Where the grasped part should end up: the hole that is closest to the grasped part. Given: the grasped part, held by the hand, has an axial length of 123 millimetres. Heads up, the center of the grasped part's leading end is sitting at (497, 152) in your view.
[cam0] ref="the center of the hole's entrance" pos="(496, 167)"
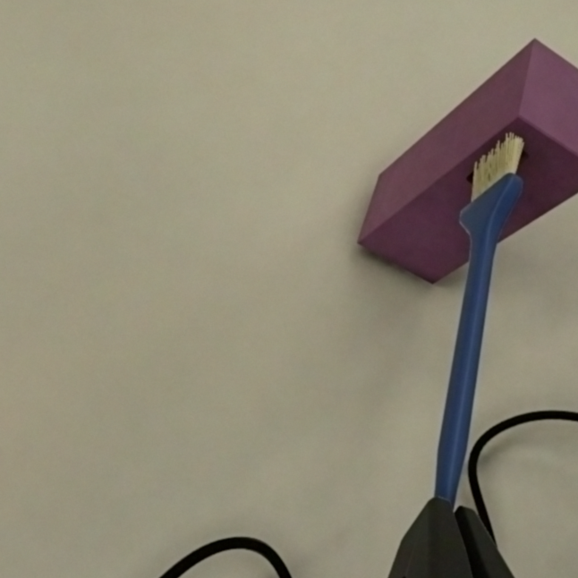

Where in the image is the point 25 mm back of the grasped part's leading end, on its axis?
(487, 219)

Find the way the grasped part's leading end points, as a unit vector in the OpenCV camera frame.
[0.16, -0.71, 0.69]

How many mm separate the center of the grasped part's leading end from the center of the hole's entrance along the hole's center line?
7.7 mm

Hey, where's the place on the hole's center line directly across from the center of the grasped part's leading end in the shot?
(492, 187)

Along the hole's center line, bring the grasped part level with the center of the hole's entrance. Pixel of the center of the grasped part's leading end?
(502, 132)

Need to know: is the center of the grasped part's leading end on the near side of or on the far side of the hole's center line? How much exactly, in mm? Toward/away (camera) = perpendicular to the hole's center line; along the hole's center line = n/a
15.5 mm to the near side

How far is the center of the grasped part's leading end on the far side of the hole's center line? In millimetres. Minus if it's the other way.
-15.5

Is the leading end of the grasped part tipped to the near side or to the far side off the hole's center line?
Far side
